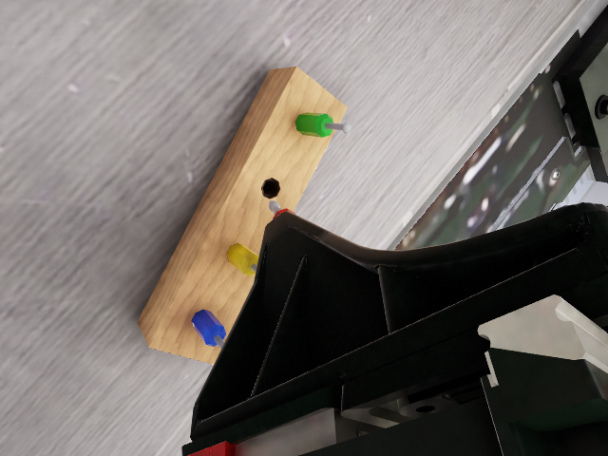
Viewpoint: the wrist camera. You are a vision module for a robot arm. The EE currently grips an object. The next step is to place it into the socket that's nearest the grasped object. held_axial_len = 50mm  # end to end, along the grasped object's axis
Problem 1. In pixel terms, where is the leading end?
(270, 202)

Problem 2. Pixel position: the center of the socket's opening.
(270, 188)

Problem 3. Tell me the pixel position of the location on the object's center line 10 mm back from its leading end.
(278, 211)

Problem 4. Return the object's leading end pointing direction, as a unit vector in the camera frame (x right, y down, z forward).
[-0.36, -0.44, 0.82]

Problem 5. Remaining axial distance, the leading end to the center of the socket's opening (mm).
8.1 mm

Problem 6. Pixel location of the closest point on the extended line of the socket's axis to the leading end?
(279, 191)

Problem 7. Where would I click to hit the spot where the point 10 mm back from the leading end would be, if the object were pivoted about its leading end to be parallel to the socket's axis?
(281, 206)

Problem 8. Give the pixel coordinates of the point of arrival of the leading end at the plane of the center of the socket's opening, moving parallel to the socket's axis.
(262, 198)

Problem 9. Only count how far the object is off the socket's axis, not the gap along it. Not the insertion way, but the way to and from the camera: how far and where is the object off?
2.1 mm too close to the camera

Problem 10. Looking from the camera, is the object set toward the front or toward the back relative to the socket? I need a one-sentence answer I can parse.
It is set toward the front.

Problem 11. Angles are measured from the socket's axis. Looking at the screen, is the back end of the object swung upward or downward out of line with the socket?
downward

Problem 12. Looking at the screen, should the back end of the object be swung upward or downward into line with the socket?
upward

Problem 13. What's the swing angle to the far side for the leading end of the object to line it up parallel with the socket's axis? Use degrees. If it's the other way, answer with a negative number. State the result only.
-3

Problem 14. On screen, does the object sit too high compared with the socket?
No

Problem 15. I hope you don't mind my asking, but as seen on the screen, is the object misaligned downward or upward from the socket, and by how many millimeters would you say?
Downward, 5.4 mm

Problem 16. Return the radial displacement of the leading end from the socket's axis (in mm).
5.8
